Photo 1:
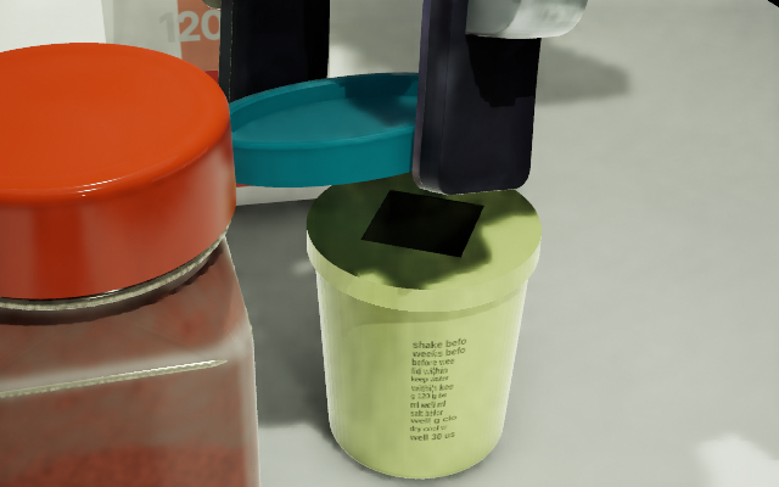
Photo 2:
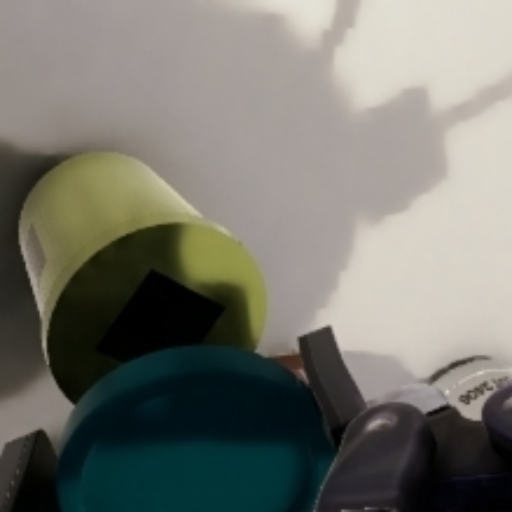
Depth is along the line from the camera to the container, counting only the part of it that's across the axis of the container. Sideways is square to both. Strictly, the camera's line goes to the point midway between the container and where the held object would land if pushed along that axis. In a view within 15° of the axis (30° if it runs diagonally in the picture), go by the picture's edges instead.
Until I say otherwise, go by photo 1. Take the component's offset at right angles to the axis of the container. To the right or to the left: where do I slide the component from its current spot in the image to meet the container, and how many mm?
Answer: To the right, 15.1 mm

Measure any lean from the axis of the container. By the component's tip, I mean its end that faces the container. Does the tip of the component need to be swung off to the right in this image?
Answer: No.

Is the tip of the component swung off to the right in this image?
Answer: Yes.

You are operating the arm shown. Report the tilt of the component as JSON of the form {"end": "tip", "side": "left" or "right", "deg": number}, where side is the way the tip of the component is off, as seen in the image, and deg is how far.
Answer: {"end": "tip", "side": "right", "deg": 8}

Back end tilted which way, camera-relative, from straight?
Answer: Away from the camera.

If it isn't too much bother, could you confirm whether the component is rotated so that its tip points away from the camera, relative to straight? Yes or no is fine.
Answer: No

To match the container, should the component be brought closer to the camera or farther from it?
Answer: Farther
